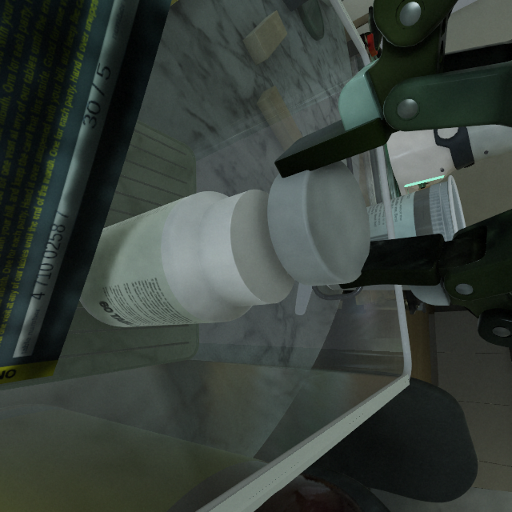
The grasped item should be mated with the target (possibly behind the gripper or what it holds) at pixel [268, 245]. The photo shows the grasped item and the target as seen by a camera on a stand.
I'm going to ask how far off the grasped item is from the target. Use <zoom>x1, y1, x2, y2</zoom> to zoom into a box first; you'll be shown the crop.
<zoom>160, 160, 380, 380</zoom>
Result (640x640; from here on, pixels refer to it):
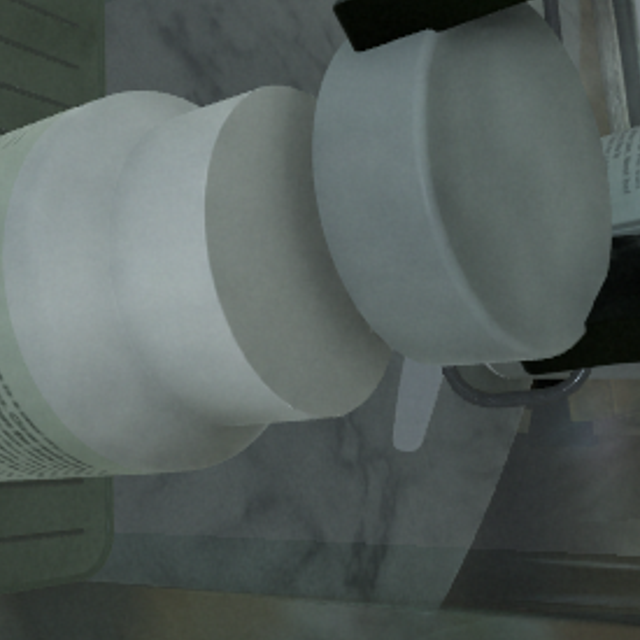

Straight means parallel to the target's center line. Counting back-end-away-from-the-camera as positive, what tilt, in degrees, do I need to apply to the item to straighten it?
7 degrees

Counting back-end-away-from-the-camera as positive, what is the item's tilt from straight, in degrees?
-7 degrees

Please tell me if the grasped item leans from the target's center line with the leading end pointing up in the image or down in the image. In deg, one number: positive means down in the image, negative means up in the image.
0

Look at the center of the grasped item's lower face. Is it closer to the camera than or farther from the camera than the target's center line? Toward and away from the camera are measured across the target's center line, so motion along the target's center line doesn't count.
Farther

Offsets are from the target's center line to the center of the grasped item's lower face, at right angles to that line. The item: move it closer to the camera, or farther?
Closer

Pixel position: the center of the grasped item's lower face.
[426, 192]

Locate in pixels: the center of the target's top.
[316, 249]

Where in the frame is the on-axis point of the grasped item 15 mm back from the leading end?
[527, 169]

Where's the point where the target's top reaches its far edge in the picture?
[394, 229]

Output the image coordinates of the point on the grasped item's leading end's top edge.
[390, 18]

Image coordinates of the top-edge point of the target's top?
[279, 82]

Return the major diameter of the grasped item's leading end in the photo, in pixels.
351 px

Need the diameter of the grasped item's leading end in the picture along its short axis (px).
195 px

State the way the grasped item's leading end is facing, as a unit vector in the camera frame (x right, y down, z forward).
[-0.73, 0.13, 0.67]

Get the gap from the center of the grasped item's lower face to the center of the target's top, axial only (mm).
6.4 mm

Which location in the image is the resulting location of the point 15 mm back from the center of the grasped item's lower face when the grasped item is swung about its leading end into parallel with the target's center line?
[532, 167]

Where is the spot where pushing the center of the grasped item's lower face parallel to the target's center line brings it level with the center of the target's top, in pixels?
[385, 201]
